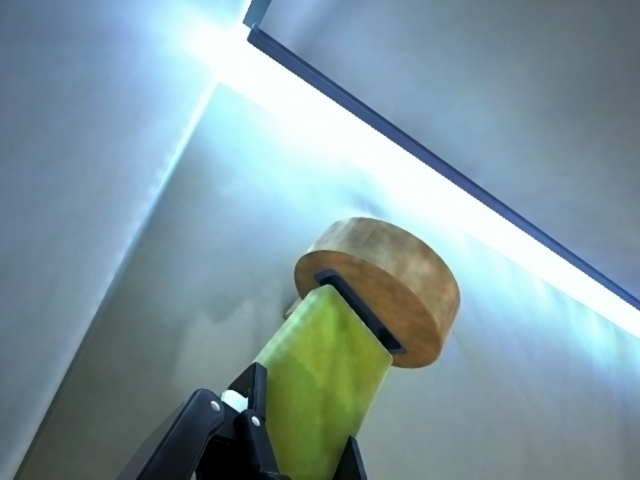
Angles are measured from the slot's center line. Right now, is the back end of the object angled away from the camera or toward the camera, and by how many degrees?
Toward the camera, 6 degrees
